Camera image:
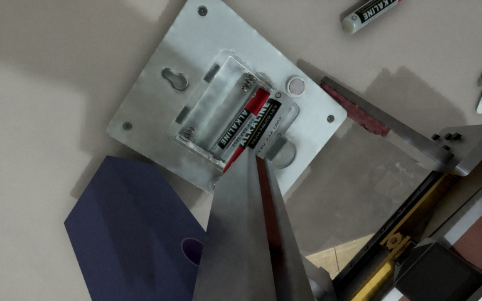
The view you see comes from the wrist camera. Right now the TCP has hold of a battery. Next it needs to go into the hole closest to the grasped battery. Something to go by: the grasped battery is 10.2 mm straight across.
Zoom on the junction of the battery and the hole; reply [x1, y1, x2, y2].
[160, 101, 360, 301]
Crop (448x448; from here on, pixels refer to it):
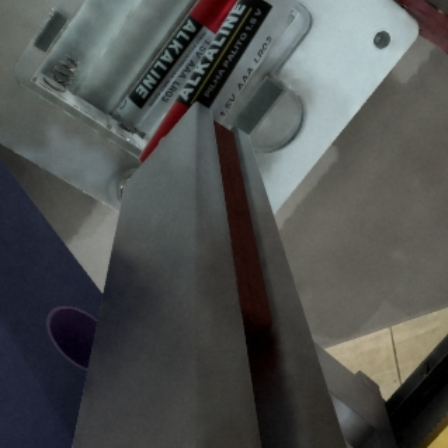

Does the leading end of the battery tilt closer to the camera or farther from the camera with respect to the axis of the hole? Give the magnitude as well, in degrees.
closer, 13 degrees

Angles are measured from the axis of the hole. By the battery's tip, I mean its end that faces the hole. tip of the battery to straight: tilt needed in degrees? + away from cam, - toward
+13°

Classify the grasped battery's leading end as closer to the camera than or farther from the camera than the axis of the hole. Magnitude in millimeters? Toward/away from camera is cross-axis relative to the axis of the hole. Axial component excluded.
farther, 4.1 mm

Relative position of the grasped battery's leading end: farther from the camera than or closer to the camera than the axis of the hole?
farther

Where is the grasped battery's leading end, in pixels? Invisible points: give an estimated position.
[156, 178]

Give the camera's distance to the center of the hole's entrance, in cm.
11.7 cm

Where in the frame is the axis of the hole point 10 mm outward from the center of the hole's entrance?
[112, 299]

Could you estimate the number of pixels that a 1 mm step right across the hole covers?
5.2

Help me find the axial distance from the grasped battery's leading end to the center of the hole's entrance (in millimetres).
32.9 mm

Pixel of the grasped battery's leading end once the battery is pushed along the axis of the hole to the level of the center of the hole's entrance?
[61, 305]
